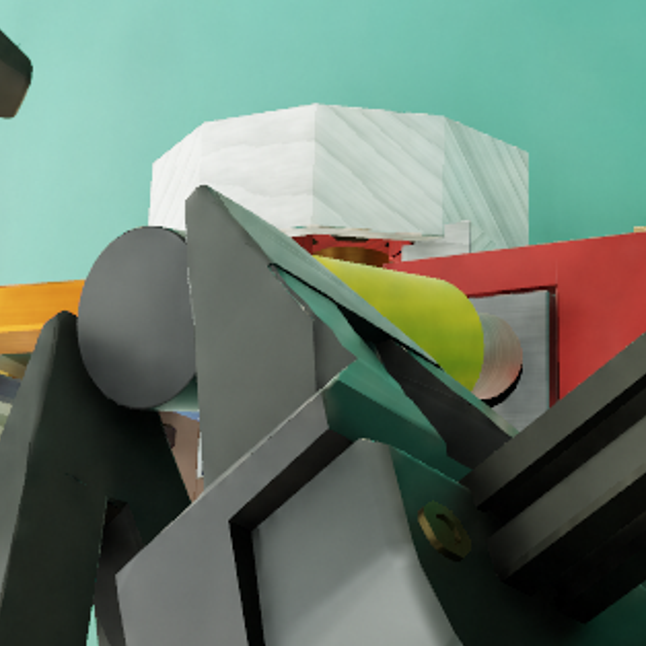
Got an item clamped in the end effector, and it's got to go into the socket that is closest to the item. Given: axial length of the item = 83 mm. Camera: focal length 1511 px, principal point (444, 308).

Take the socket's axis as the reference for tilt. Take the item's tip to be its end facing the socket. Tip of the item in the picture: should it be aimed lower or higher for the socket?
lower
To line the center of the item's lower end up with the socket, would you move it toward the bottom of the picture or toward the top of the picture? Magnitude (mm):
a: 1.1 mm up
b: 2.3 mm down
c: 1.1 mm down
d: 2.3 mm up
a
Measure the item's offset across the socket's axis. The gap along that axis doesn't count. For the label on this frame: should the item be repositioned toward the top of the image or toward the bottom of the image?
Top
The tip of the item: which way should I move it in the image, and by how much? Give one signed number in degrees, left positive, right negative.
10°
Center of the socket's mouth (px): (482, 367)
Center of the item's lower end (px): (491, 357)
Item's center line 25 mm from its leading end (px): (409, 347)
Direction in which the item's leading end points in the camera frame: [0.53, 0.08, 0.85]
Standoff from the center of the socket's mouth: 9.7 mm
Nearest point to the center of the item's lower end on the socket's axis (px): (461, 354)
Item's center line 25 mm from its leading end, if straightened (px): (432, 316)
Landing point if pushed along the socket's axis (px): (512, 371)
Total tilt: 14°
